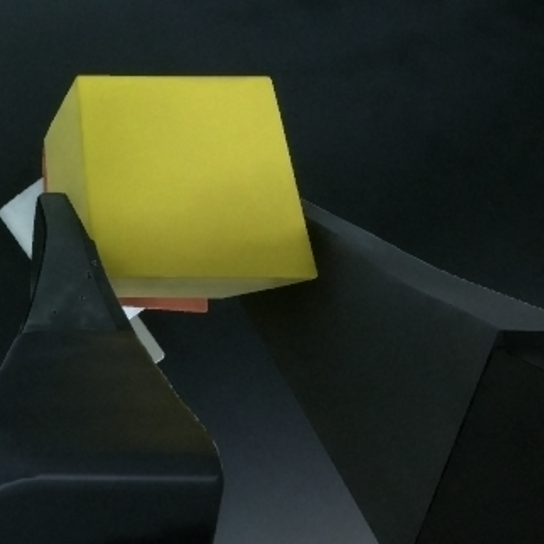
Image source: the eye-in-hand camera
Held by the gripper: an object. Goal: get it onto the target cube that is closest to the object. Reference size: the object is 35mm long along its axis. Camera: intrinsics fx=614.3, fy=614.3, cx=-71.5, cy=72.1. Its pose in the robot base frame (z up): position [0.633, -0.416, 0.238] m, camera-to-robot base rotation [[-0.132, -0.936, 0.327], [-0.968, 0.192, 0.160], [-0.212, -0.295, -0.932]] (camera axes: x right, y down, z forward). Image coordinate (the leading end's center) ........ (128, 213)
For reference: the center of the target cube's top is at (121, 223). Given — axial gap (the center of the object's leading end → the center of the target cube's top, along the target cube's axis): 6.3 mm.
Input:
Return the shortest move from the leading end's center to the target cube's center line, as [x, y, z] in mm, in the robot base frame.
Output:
[-1.6, 1.5, 0.0]
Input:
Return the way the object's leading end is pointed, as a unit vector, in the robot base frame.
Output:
[-0.10, 0.21, -0.97]
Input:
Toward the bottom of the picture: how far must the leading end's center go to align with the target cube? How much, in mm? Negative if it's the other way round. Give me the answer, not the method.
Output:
2
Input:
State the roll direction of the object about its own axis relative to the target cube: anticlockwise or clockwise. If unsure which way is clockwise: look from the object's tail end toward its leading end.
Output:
Anticlockwise
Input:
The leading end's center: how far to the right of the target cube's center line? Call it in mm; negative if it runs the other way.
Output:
1
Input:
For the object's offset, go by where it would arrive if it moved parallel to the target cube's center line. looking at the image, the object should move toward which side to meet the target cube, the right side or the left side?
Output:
the left side
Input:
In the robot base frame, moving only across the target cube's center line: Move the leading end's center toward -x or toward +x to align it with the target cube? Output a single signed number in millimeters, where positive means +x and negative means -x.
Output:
-2
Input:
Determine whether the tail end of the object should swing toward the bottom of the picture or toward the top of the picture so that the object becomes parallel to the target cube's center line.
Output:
Down
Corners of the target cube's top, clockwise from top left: (42, 144), (198, 147), (210, 314), (41, 301)
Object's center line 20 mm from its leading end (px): (158, 190)
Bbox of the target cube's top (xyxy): [41, 144, 210, 314]
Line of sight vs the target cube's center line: 6°
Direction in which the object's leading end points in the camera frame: [0.02, 0.42, 0.91]
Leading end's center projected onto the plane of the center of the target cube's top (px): (126, 215)
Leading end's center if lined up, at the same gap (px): (123, 222)
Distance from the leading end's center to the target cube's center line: 2 mm
